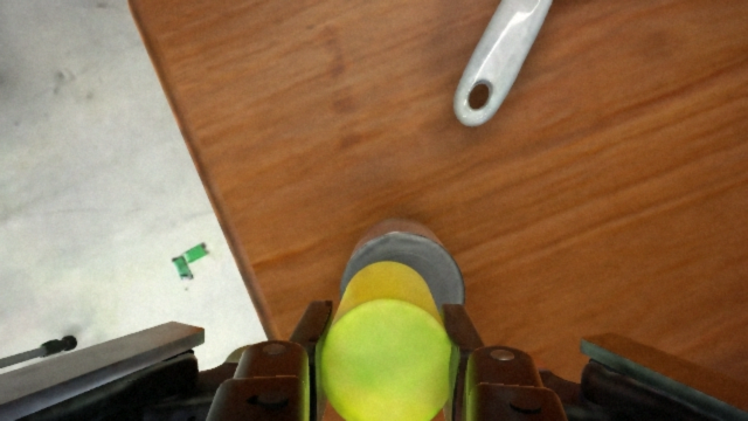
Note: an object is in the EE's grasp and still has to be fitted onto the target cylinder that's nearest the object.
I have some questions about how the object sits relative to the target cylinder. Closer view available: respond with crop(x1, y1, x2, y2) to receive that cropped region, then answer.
crop(230, 111, 540, 421)
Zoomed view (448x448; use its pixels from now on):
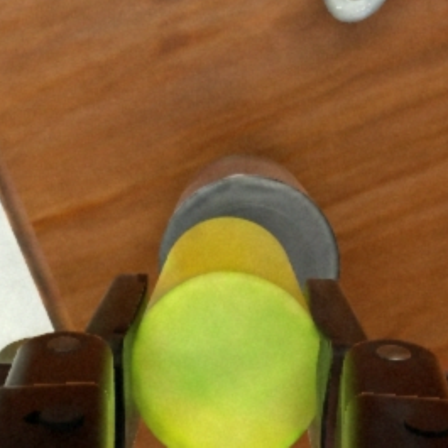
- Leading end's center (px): (227, 280)
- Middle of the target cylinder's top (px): (249, 266)
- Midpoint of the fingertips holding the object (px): (227, 326)
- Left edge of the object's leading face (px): (163, 279)
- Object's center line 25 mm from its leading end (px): (227, 309)
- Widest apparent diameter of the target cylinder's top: 183 px
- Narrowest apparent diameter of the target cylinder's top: 179 px
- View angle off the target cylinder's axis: 13°
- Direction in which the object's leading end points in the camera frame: [0.03, -0.04, 1.00]
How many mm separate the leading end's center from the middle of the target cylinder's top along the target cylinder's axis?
Unclear from nearly end-on: probably 0 to 16 mm. A side view would help.
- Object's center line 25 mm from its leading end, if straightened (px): (227, 312)
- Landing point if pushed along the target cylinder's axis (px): (227, 274)
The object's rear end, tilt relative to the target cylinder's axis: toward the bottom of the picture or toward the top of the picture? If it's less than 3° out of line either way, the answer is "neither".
neither
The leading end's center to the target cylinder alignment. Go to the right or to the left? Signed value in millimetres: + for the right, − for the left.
+5
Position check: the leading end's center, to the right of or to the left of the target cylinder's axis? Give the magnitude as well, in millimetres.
Left, 5 mm
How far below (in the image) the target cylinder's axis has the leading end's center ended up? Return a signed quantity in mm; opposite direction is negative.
+2
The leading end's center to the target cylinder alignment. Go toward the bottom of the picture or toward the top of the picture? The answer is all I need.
Up
